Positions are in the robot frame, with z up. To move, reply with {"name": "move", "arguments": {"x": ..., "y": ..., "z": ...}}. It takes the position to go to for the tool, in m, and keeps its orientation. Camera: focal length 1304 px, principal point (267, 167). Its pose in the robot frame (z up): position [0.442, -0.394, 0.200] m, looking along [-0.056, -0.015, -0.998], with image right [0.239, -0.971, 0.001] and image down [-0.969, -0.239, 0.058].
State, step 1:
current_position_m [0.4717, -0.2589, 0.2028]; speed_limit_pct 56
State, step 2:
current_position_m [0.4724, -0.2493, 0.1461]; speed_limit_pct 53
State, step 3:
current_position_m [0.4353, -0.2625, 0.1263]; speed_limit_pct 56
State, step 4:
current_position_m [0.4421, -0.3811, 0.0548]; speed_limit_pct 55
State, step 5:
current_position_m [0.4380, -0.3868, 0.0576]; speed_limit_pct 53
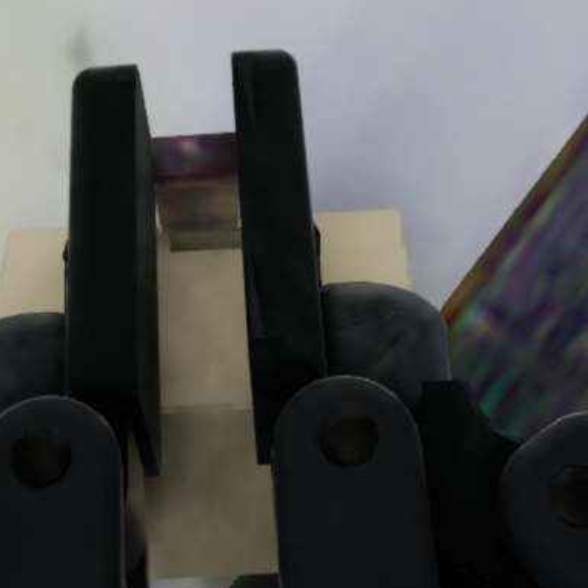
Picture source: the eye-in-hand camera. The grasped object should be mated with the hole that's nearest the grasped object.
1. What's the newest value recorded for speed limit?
53%
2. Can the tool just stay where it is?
{"name": "move", "arguments": {"x": 0.4380, "y": -0.3868, "z": 0.0576}}
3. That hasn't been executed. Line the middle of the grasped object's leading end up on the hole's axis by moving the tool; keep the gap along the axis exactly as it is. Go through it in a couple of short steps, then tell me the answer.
Now at [0.4380, -0.3868, 0.0576]
Move by [-0.0006, -0.0020, 0.0017]
x: 0.4380 - 0.0006 = 0.4374
y: -0.3868 - 0.0020 = -0.3888
z: 0.0576 + 0.0017 = 0.0593
Answer: {"name": "move", "arguments": {"x": 0.4374, "y": -0.3888, "z": 0.0593}}
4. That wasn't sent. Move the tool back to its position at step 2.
{"name": "move", "arguments": {"x": 0.4724, "y": -0.2493, "z": 0.1461}}
